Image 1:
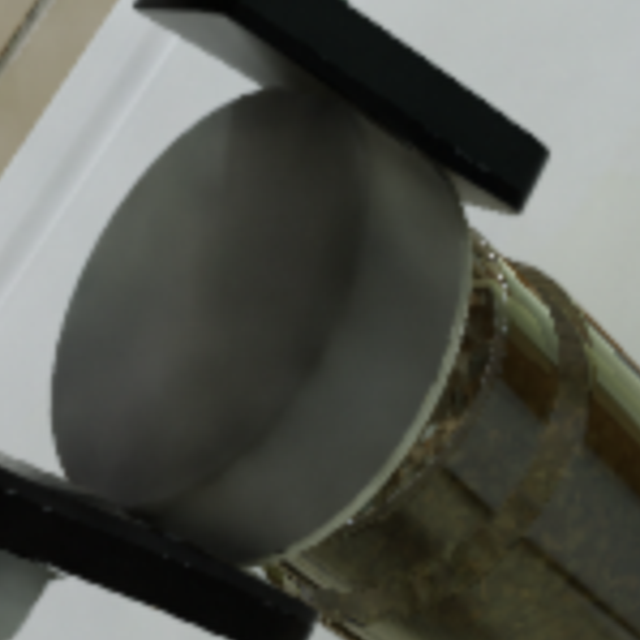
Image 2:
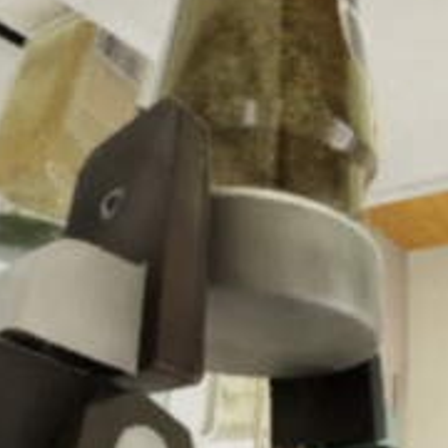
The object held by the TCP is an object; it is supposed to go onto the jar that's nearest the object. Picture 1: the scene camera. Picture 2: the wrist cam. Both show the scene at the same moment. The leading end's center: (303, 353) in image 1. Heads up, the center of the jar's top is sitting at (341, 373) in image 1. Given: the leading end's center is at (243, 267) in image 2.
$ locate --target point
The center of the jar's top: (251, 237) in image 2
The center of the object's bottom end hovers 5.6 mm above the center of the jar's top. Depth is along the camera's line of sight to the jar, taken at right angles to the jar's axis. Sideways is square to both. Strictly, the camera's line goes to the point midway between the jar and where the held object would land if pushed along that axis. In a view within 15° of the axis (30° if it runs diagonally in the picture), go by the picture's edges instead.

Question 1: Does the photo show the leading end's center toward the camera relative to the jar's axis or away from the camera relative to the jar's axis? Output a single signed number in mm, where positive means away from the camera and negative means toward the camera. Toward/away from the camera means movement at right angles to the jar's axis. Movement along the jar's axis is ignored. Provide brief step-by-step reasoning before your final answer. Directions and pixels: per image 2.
Image 2: leading end at (243, 267), jar at (251, 237)
Image 1: leading end at (303, 353), jar at (341, 373)
Let g be the gap along the axis, d the offset away from image 2's camera, and s the offset to the right in image 2
s ≈ -0.8 mm
In image 2 it looks 5.1 mm out along the axis: 0.94 g + 0.34 d = 5.1
In image 1 it looks 1.0 mm across the axis (down is positive): -0.89 d - 0.46 s = 1.0
Solving: g = 5.7 mm, d = -0.7 mm
=> -0.7

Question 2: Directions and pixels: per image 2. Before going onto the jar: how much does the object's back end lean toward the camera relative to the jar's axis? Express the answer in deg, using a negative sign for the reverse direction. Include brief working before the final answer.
If it were straight, the object would be seen about 74° from end-on
It's seen about 64° from end-on
Its back end leans 74 - 64 = 10° toward the camera, so its leading end points away from the camera
=> 10

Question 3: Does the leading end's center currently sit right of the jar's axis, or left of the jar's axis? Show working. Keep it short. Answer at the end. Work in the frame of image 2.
Leading end at (243, 267), jar at (251, 237)
Gap along the axis ≈ 5.6 mm
Pushed straight on, it lands at (246, 235)
Its miss has a component of 4.8 px left
Scale that way ≈ 5.88 px/mm
Offset = 4.8 / 5.88 = 0.8 mm
=> left
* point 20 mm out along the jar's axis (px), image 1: (215, 265)
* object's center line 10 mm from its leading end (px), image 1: (226, 309)
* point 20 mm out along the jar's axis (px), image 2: (240, 354)
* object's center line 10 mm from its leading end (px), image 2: (238, 324)
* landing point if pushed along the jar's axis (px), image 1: (337, 382)
